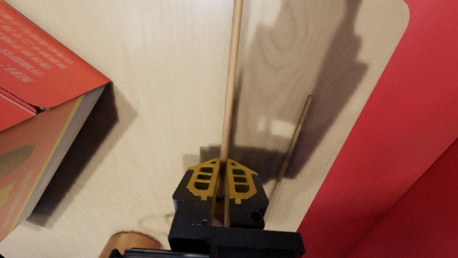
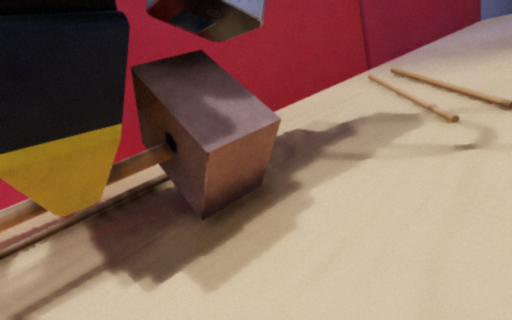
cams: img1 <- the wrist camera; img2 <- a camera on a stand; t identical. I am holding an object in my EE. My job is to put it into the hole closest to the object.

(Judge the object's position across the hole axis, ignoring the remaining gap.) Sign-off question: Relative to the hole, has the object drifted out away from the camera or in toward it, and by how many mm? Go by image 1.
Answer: Out away from the camera, 3.1 mm
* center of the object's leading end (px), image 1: (220, 195)
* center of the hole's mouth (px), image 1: (218, 198)
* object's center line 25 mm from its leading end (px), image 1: (221, 179)
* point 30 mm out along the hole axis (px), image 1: (220, 179)
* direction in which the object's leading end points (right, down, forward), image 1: [-0.09, 0.85, 0.52]
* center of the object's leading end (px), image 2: (168, 150)
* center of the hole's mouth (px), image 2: (171, 142)
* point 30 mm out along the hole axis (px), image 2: (103, 170)
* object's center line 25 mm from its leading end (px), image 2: (113, 173)
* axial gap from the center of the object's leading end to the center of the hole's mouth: 1.7 mm
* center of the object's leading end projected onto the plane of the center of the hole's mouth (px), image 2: (171, 148)
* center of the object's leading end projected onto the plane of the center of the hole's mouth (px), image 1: (220, 196)
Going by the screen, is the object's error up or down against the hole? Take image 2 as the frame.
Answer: The error is down on the screen.
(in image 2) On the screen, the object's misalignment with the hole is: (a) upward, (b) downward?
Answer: (b) downward
